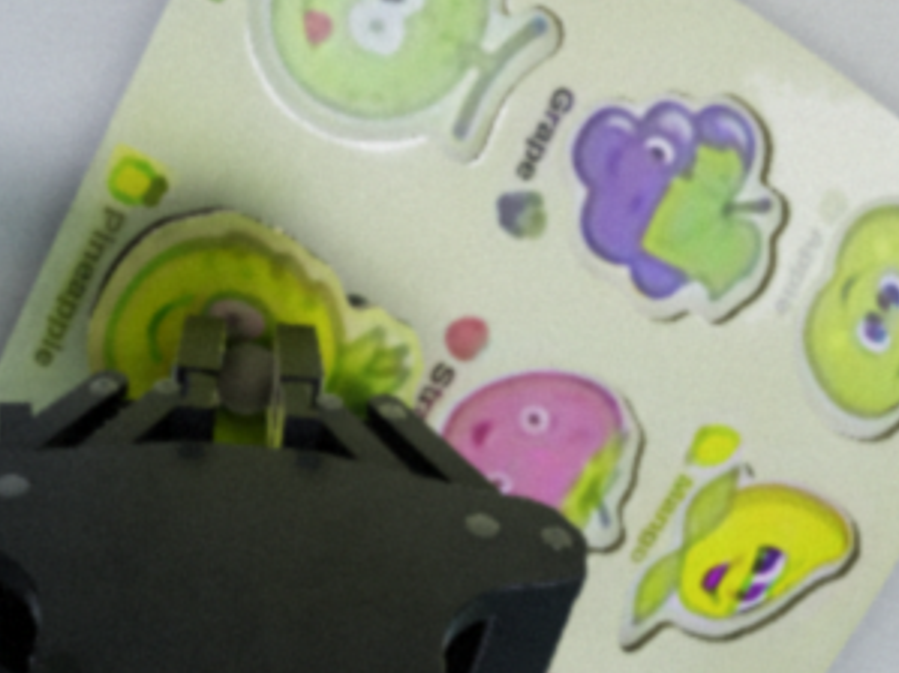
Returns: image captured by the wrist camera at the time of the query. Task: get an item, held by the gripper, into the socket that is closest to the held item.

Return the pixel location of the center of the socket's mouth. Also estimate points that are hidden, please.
[242, 350]

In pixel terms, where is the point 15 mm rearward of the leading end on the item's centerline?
[255, 386]

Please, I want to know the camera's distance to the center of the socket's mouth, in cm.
20.1 cm

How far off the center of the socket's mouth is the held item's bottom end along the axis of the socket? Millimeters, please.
Unclear from nearly end-on: probably 0 to 19 mm. A look from the side would settle it.

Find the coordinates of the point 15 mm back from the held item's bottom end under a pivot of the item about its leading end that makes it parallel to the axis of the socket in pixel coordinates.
[255, 380]

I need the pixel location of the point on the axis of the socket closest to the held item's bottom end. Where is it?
[242, 366]

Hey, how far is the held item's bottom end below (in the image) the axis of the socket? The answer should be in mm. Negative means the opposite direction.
-1.4

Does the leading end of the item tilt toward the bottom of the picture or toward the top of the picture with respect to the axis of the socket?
up
